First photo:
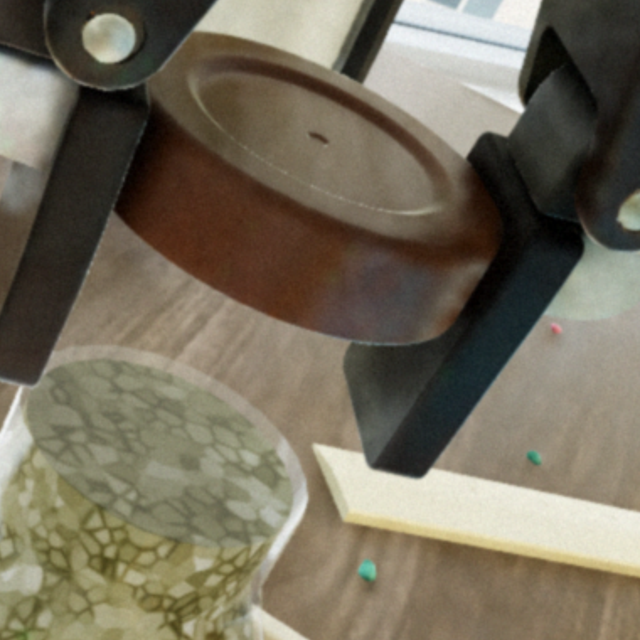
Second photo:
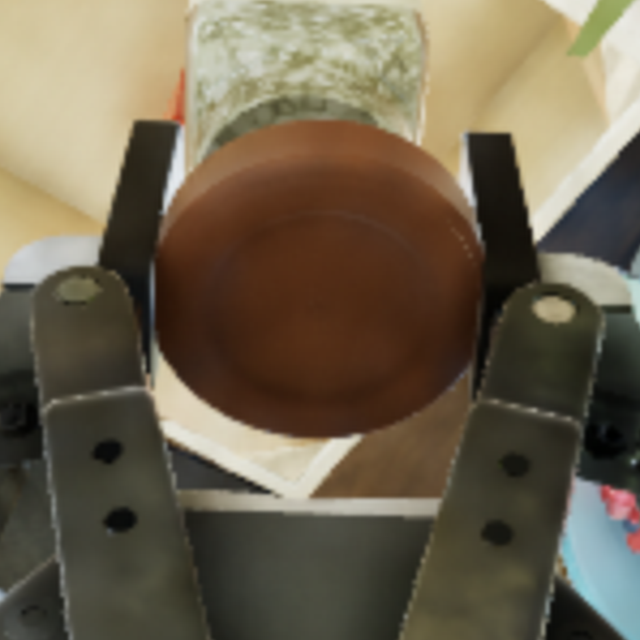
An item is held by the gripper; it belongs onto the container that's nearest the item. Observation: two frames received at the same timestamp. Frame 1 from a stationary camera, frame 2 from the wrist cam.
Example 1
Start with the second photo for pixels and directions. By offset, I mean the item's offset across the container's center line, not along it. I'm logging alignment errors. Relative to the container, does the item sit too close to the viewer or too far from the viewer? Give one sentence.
It sits too close to the viewer.
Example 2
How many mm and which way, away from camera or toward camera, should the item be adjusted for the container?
6 mm away from the camera.
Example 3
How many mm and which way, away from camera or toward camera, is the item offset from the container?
6 mm toward the camera.
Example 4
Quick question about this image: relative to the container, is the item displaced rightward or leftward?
It's displaced rightward.
